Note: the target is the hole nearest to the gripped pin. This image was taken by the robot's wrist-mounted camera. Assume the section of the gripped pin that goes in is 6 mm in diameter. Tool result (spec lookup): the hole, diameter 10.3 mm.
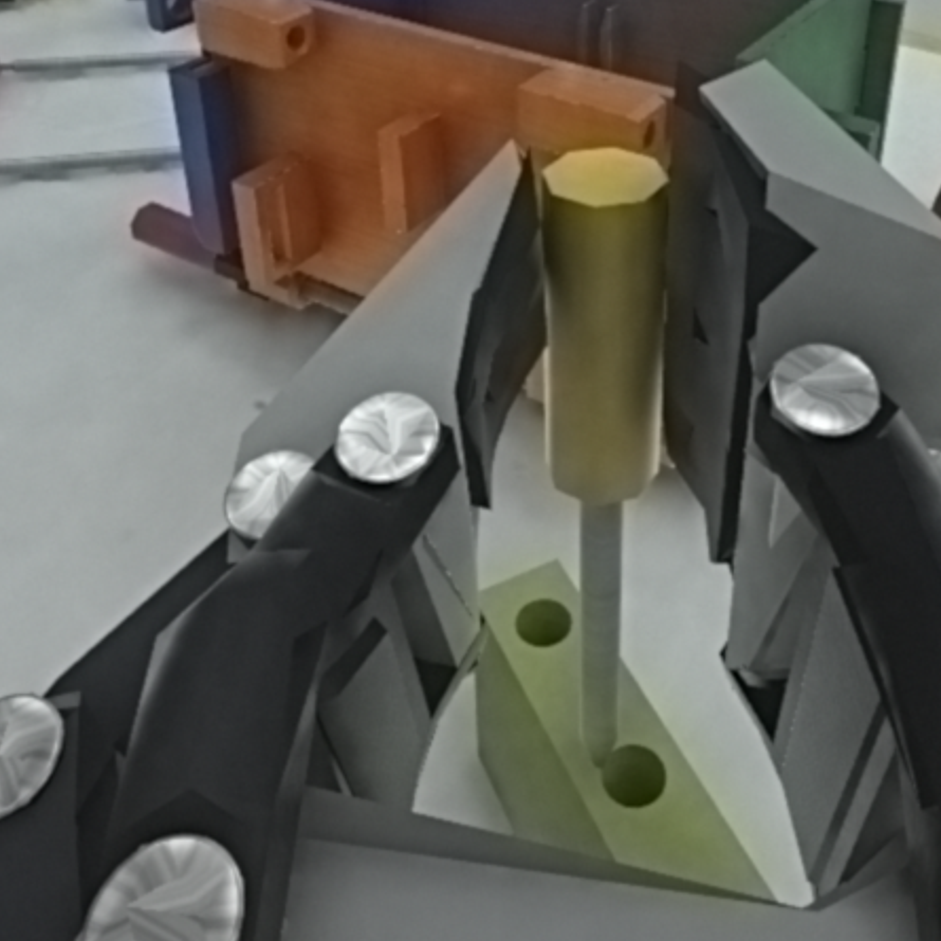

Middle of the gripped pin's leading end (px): (599, 763)
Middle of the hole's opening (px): (633, 775)
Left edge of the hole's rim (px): (600, 773)
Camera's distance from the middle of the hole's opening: 19.9 cm
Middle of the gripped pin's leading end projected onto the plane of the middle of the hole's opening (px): (598, 769)

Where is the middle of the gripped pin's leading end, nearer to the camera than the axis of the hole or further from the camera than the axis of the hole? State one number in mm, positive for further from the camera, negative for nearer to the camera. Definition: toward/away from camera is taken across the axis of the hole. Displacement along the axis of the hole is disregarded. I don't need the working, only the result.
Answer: 0.7

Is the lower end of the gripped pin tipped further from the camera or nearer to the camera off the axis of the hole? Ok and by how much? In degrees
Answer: Nearer, 1°

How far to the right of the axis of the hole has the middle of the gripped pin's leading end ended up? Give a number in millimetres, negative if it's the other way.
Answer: -5.5

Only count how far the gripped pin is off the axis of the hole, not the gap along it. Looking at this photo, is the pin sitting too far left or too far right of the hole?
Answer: It's sitting too far left.
